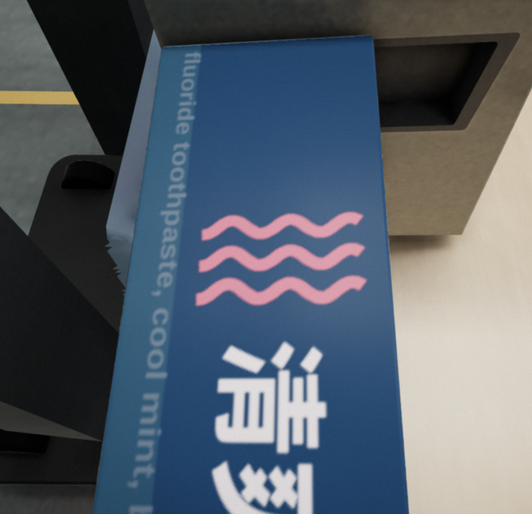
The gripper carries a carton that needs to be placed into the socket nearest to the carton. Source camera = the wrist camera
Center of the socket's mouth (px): [376, 90]
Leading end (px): [263, 81]
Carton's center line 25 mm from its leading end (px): [259, 158]
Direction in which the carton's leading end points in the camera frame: [0.03, -0.92, 0.40]
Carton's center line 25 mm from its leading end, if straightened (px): [256, 153]
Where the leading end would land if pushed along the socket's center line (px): [263, 73]
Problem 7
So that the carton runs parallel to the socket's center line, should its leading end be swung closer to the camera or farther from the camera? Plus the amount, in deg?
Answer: 5° farther
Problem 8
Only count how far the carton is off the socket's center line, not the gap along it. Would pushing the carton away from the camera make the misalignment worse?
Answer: No
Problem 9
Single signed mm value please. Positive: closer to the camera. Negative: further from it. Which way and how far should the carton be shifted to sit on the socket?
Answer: -7.2
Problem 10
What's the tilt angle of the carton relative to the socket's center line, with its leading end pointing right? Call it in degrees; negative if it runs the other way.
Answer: -1
